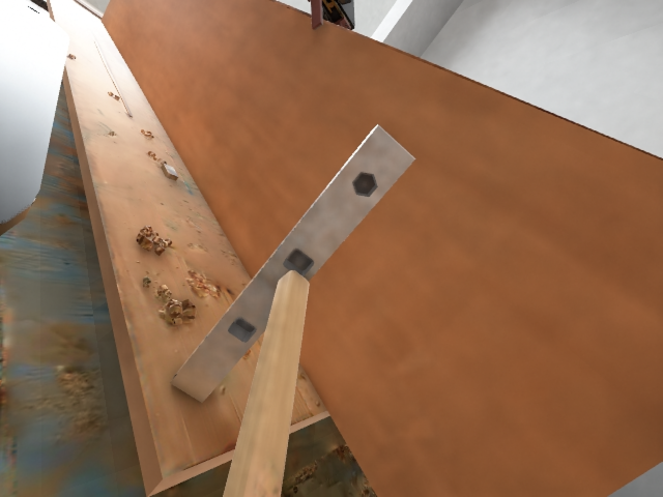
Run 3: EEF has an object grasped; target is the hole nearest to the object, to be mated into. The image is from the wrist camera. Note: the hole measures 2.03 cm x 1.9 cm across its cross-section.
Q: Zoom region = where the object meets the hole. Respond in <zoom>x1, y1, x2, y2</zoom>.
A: <zoom>230, 230, 370, 370</zoom>
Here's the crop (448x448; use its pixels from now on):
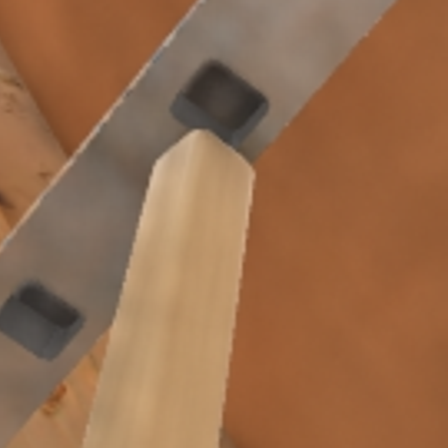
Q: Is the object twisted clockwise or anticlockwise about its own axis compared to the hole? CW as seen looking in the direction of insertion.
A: Clockwise
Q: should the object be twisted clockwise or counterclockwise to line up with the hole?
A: counterclockwise
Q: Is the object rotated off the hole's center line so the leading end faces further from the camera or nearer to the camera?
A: Nearer
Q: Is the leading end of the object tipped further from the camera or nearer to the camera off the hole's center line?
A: Nearer
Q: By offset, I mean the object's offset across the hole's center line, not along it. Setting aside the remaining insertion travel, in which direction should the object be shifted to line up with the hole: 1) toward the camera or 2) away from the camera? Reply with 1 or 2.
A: 1
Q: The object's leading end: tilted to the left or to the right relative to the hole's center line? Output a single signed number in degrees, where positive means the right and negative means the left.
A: -5
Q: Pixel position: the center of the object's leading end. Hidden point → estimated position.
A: (205, 162)
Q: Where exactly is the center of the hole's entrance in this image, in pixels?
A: (219, 107)
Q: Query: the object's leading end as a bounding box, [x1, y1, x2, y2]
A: [154, 120, 256, 201]
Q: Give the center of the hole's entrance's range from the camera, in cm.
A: 23.7 cm
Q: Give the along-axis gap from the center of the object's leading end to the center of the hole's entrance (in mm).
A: 10.0
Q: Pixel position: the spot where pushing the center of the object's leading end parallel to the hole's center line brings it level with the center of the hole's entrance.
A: (211, 146)
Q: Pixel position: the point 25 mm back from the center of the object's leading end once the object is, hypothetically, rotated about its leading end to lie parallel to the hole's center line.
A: (189, 209)
